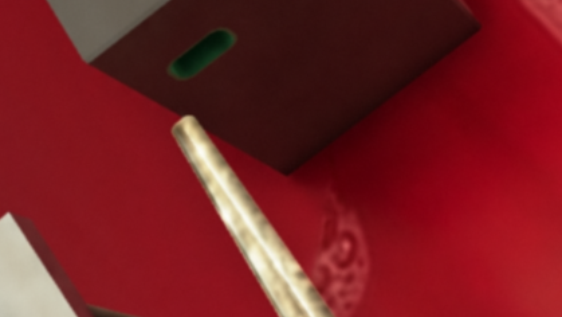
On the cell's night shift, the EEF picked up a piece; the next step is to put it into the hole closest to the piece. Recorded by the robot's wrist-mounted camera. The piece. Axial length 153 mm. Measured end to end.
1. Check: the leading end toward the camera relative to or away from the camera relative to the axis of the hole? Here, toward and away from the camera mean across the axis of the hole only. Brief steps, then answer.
Leading end at (181, 122), hole at (202, 54)
Gap along the axis ≈ 8.0 mm
Pushed straight in, it lands at (149, 70)
Its miss has a component of 13.2 px toward the camera
Scale that way ≈ 4.23 px/mm
Offset = 13.2 / 4.23 = 3.1 mm
Answer: toward

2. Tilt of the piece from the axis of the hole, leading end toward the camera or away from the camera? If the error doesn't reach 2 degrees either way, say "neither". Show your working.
If it were straight, the piece would be seen about 62° from end-on
It's seen about 55° from end-on
Its rear end leans 62 - 55 = 7° toward the camera, so its leading end points away from the camera
Answer: away

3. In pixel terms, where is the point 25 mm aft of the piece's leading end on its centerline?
(284, 282)

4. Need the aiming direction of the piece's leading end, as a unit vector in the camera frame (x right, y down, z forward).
[-0.54, -0.72, 0.43]

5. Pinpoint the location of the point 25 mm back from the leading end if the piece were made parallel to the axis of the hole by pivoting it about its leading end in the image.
(288, 293)

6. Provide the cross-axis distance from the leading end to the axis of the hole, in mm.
7.0 mm
